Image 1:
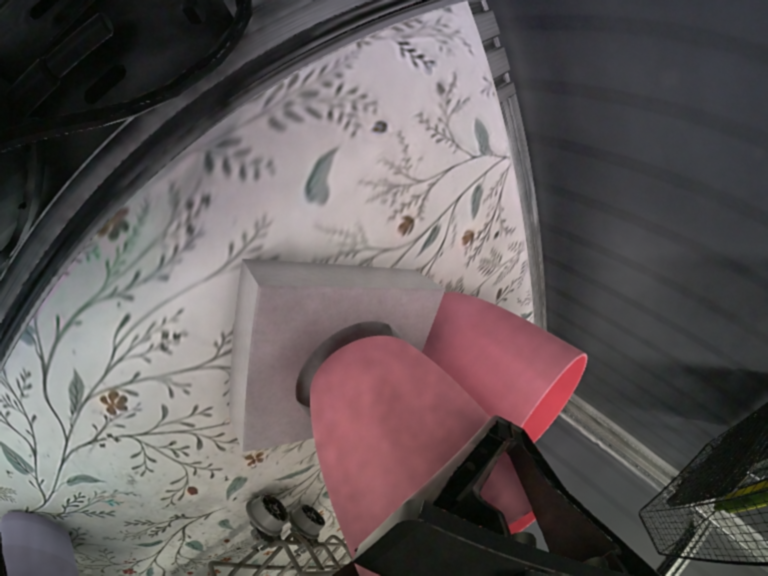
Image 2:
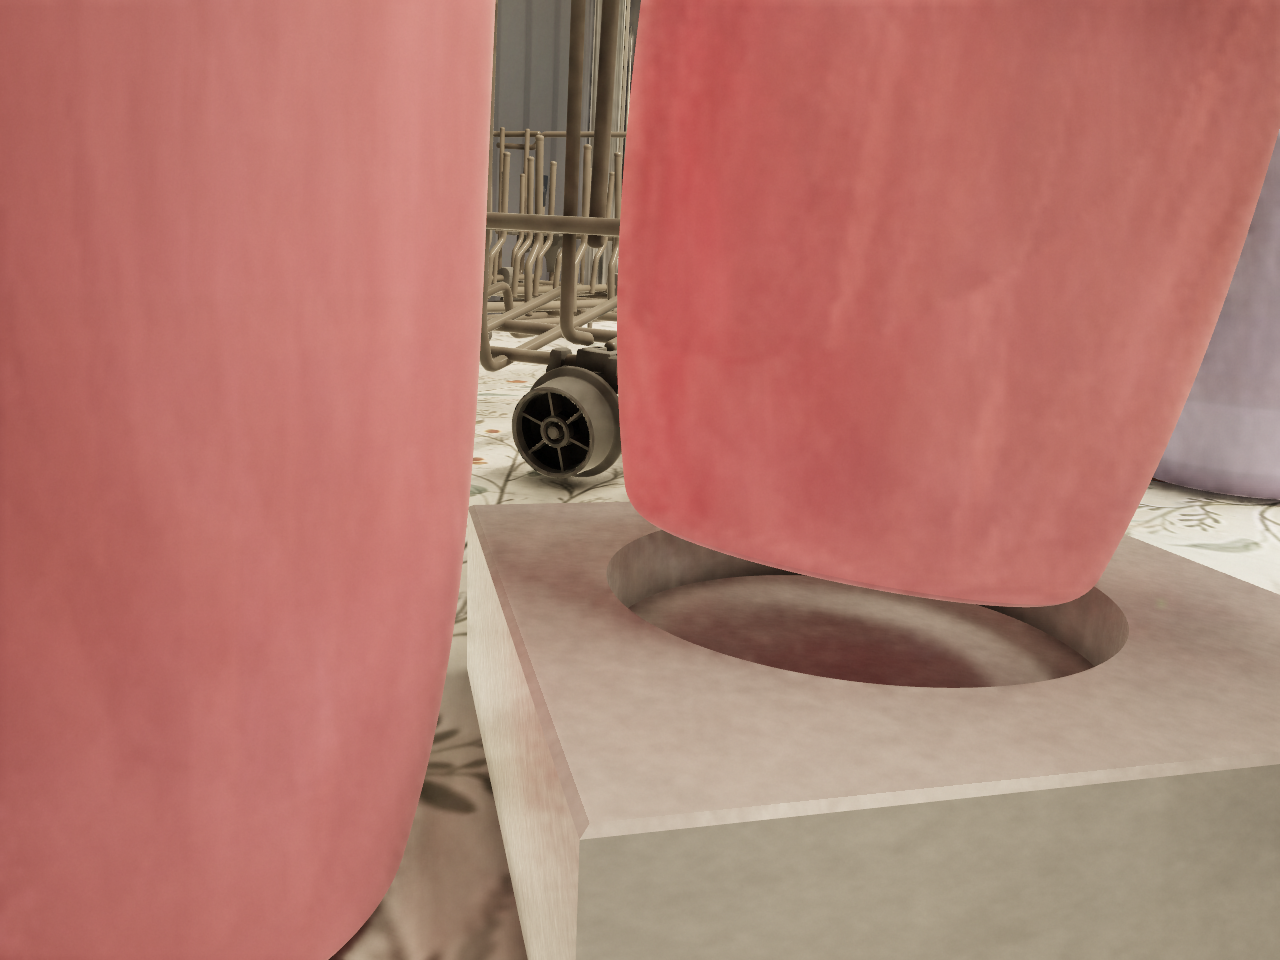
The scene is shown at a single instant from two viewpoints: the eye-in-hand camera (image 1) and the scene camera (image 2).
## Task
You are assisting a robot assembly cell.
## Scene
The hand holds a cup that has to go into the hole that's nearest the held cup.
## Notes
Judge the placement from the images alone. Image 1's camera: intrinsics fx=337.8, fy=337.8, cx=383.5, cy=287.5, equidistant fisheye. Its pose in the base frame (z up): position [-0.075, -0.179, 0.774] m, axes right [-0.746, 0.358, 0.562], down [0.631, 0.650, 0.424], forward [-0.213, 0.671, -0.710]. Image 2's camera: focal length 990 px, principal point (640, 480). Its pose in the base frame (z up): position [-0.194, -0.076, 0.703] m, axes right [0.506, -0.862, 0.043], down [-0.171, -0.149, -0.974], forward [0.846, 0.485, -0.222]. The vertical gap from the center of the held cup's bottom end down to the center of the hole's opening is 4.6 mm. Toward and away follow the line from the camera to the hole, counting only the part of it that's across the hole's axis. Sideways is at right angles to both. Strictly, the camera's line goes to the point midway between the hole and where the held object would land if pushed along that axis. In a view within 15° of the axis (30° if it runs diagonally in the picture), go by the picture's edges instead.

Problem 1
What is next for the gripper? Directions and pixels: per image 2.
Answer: Swing the cup's rear end 5° left and 9° toward the camera, pivoting on its leading end. Shift the cup 1 mm right and 3 mm away from the camera. Then guide it straight in.
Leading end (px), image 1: (363, 377)
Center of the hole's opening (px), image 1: (353, 375)
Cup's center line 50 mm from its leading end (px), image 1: (406, 454)
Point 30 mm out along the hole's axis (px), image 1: (386, 412)
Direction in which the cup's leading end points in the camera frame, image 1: [-0.41, -0.50, 0.77]
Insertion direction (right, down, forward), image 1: [-0.56, -0.42, 0.71]
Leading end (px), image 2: (845, 552)
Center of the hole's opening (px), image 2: (854, 581)
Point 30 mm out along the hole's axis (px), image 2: (876, 354)
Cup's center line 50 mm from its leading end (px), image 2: (921, 160)
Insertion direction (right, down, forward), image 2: [-0.04, 0.97, 0.22]
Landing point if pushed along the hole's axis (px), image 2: (842, 587)
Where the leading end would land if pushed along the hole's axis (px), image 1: (358, 371)
